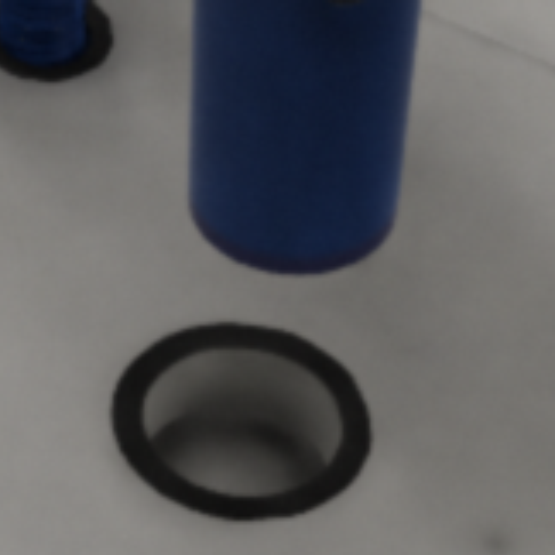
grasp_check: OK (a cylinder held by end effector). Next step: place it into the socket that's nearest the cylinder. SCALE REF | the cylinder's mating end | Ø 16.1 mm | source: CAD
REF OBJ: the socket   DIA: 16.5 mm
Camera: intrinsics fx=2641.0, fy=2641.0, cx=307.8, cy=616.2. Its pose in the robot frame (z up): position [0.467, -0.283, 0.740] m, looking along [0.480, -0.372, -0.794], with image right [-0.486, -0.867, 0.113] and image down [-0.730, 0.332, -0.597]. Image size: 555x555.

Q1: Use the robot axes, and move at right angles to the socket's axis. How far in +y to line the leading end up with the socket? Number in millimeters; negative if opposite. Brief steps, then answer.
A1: Move right ≈ -1.5 mm, along [-0.57, -0.82, 0.00]
Move away from the camera ≈ -0.5 mm, along [0.82, -0.57, 0.00]
y: -1.5 × -0.82 + -0.5 × -0.57 = 1.5 mm
=> 1.5
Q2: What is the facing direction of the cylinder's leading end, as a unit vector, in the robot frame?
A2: [-0.03, -0.05, -1.00]
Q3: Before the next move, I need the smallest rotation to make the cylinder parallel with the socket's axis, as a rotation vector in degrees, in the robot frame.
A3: [3, -2, 0]
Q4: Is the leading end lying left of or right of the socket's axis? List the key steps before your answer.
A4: Leading end at (292, 204), socket at (243, 419)
Gap along the axis ≈ 24.6 mm
Pushed straight in, it lands at (260, 416)
Its miss has a component of 17.4 px right
Scale that way ≈ 12.01 px/mm
Offset = 17.4 / 12.01 = 1.4 mm
=> Right
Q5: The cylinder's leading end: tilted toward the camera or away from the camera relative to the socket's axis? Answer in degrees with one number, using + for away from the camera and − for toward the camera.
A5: 0
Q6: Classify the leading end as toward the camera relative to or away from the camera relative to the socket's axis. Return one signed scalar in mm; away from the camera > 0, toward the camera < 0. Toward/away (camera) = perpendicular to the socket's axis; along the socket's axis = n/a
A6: 0.5
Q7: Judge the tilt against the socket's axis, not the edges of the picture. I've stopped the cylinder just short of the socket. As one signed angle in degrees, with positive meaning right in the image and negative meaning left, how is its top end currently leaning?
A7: -4°
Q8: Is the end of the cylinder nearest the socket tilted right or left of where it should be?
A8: right
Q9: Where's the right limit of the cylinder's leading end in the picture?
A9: (397, 215)
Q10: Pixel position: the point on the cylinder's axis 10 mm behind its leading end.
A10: (298, 104)
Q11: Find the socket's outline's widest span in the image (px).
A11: 201
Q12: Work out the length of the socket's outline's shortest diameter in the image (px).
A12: 150
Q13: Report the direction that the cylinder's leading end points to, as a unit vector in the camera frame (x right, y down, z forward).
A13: [-0.05, 0.60, 0.80]
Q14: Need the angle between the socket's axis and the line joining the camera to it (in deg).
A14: 41
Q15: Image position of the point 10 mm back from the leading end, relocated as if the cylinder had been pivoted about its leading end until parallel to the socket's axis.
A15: (307, 105)
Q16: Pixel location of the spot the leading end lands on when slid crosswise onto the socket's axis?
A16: (273, 206)
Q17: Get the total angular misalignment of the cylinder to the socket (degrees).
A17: 4
